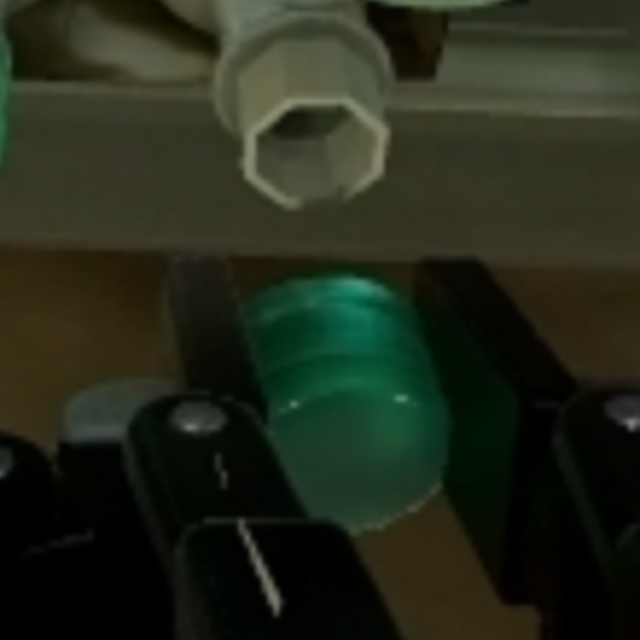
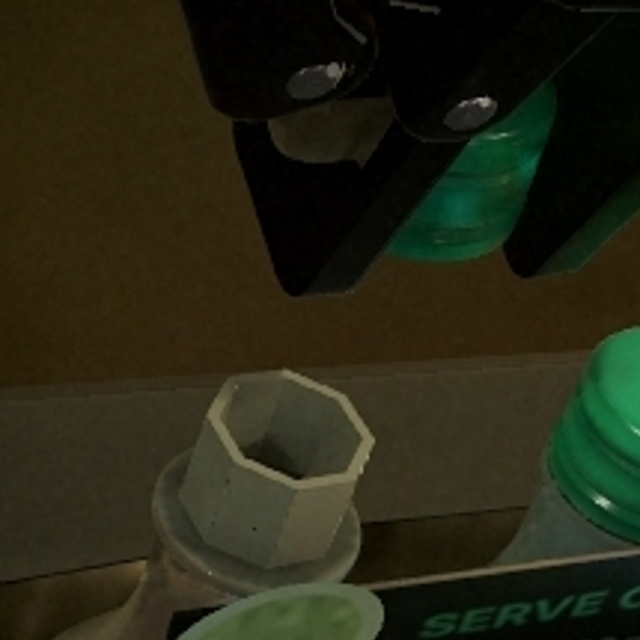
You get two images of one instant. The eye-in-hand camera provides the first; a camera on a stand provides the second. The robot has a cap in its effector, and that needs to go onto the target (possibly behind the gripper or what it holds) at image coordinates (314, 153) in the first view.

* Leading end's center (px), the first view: (315,352)
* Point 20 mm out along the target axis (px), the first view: (333,254)
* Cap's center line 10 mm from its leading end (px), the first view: (329,418)
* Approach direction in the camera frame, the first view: [-0.01, -0.61, 0.79]
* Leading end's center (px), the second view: (405,188)
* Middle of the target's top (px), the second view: (292,427)
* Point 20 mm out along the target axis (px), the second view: (339,302)
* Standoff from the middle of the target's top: 35.4 mm
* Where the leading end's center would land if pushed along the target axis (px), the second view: (317,416)
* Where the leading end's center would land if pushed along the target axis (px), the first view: (285,160)

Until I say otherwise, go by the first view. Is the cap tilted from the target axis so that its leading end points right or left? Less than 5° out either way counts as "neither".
neither

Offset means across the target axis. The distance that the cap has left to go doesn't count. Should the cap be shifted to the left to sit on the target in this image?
No

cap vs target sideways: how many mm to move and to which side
4.0 mm, right
